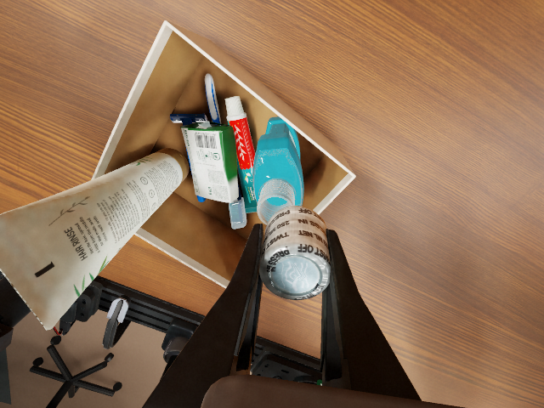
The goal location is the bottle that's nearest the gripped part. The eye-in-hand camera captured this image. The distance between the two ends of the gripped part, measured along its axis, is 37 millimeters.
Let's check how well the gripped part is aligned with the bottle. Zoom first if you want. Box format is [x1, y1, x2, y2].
[230, 170, 380, 320]
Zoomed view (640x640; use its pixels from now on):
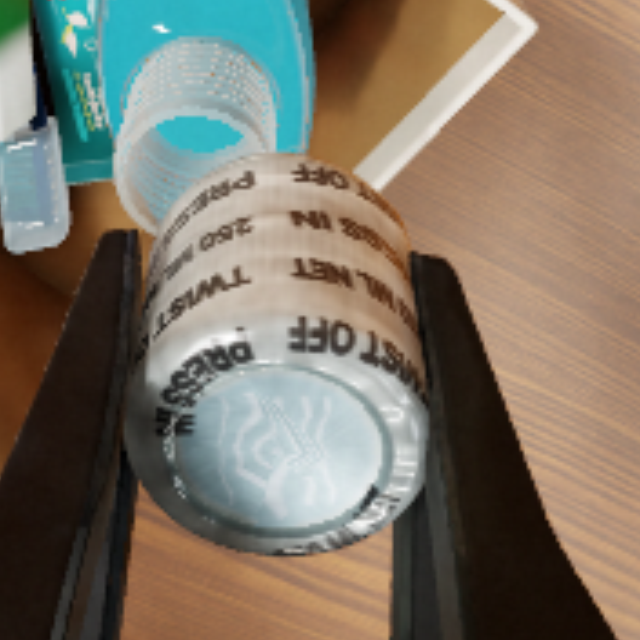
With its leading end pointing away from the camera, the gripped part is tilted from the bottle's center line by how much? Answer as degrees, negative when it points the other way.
0
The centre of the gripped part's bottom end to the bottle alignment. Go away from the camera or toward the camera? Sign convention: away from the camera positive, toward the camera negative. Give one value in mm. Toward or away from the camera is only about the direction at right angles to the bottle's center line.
2.1
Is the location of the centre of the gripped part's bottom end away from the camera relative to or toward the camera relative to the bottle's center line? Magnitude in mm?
Toward, 2.1 mm
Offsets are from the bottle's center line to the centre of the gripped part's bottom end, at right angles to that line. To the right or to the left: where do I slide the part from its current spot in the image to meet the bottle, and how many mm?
To the left, 12.6 mm
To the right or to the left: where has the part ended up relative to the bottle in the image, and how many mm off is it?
To the right, 12.6 mm
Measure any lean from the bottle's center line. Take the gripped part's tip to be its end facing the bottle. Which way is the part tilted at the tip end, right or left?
Right
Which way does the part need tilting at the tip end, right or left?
Left
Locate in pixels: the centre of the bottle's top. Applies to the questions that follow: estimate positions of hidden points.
[192, 178]
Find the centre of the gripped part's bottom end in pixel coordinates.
[280, 253]
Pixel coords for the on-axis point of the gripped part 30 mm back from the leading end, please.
[276, 409]
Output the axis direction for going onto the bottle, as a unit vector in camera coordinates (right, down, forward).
[0.07, -0.45, 0.89]
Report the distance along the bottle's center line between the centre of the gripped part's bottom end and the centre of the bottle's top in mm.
22.8 mm
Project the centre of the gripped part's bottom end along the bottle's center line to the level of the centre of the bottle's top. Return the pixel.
[278, 170]
